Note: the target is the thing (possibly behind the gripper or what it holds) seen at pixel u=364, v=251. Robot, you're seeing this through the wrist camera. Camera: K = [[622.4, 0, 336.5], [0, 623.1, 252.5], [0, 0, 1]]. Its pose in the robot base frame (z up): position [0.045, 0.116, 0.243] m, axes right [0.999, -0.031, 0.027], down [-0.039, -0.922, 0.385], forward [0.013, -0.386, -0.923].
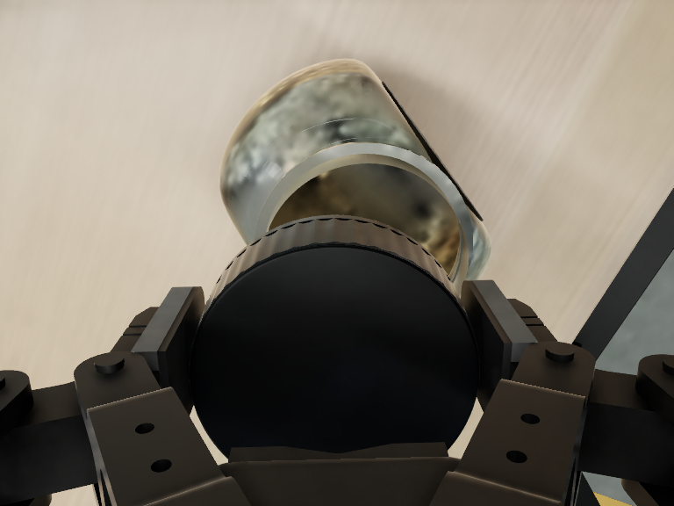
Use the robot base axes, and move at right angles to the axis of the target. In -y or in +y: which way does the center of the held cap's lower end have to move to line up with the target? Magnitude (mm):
10.8 mm +y
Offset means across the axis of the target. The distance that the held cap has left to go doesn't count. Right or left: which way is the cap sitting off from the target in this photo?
left
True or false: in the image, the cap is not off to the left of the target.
False
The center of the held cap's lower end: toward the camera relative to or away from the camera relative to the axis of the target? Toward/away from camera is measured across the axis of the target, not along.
away
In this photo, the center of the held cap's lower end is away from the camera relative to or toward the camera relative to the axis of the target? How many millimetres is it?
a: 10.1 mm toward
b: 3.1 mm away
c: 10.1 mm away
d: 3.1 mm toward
c
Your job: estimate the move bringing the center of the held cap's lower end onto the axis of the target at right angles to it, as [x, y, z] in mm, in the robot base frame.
[9.5, 10.8, 0.0]
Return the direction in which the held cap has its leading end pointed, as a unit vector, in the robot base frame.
[0.00, -0.06, -1.00]
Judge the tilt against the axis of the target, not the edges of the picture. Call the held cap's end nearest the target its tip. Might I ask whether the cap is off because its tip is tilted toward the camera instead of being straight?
No
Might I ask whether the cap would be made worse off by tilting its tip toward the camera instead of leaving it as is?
No
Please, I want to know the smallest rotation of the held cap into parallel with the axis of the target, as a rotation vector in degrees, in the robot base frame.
[4, 0, 0]
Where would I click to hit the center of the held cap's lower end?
[334, 339]
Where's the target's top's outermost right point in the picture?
[474, 239]
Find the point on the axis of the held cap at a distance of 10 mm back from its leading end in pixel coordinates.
[334, 359]
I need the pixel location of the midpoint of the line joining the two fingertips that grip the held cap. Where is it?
[333, 320]
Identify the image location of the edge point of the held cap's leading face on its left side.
[205, 352]
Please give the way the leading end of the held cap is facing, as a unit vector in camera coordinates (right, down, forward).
[-0.02, -0.32, 0.95]
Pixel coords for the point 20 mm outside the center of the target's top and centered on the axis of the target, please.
[369, 281]
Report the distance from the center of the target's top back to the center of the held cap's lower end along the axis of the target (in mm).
29.8
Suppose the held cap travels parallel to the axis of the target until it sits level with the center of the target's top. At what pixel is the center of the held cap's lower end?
[331, 287]
